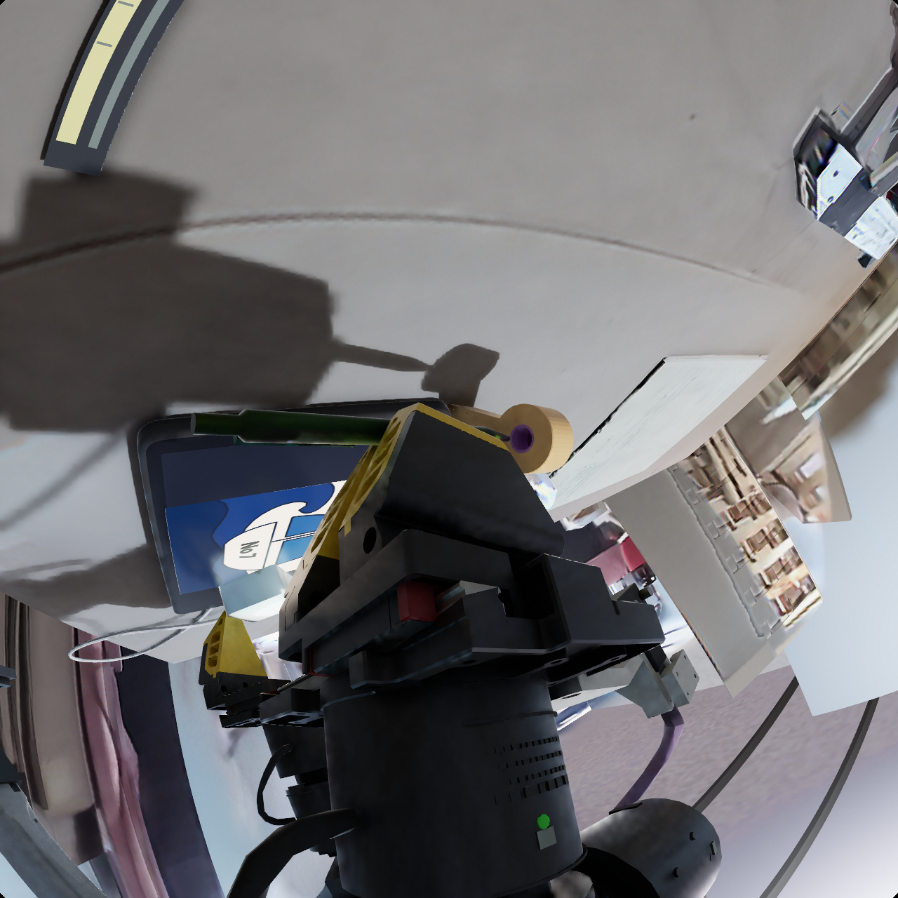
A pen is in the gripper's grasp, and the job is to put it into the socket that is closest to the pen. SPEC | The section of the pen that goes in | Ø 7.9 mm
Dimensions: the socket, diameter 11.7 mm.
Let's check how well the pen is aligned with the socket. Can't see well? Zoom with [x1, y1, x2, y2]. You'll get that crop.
[450, 390, 550, 490]
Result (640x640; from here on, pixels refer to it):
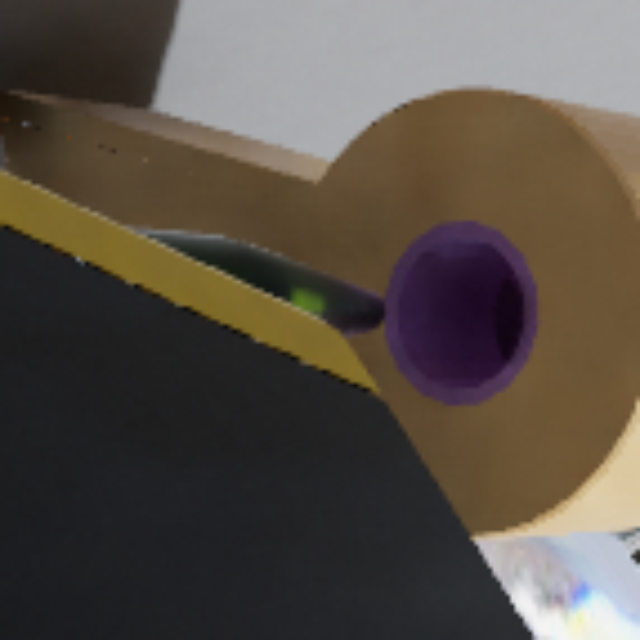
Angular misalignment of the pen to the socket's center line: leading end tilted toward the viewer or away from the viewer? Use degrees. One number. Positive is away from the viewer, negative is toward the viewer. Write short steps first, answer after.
Leading end at [377, 311]
10 mm back along its center line: [301, 307]
If it were straight, that would be at [302, 307]
The difference has a component of 1.1 px away from the viewer
At about 10.96 px/mm, that's 1.1 / 10.96 = 0.1 mm
Its rear end leans asin(0.1 / 10) = 1° that way, so its leading end points toward the viewer
Answer: -1
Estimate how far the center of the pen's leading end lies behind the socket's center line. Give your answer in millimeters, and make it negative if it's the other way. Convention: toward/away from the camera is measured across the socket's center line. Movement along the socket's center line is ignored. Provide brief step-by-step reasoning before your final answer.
Leading end at [377, 311], socket at [459, 313]
Gap along the axis ≈ 6.1 mm
Pushed straight in, it lands at [420, 314]
Its miss has a component of 39.6 px away from the viewer
Scale that way ≈ 10.7 px/mm
Offset = 39.6 / 10.7 = 3.7 mm
Answer: 3.7
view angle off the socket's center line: 32 degrees
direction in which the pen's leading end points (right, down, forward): [0.67, 0.01, 0.74]
